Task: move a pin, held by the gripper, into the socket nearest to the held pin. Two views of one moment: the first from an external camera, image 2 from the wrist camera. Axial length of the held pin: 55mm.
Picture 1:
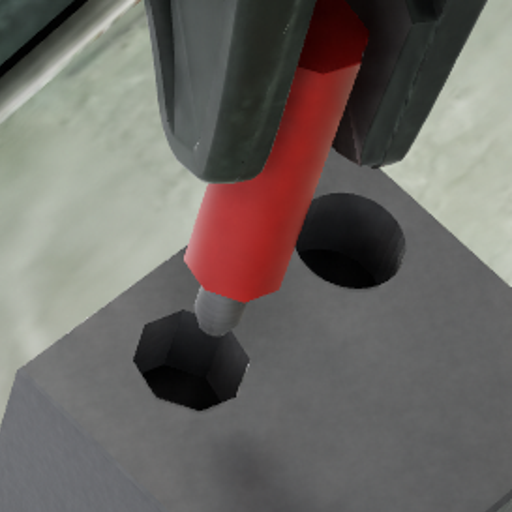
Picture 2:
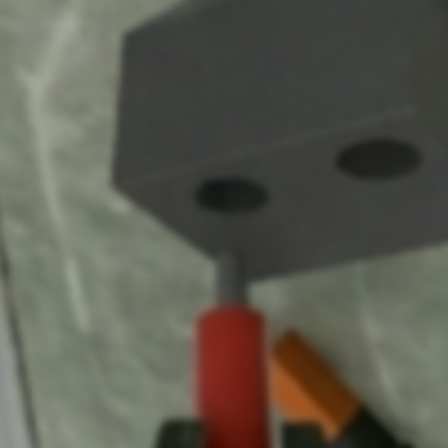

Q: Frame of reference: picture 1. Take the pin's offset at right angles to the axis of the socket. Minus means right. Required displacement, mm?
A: 1.0 mm

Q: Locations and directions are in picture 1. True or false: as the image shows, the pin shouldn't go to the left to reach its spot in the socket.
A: False

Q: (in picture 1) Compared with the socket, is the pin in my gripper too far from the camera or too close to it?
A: It's too close to the camera.

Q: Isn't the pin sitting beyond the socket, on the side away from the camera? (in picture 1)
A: No

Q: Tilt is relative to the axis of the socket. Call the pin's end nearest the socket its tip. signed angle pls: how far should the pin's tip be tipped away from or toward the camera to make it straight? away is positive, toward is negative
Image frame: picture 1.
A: +4°

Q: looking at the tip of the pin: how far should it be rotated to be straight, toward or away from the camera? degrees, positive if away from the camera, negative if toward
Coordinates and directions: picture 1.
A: +4°

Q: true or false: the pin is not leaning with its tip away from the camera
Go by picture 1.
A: true
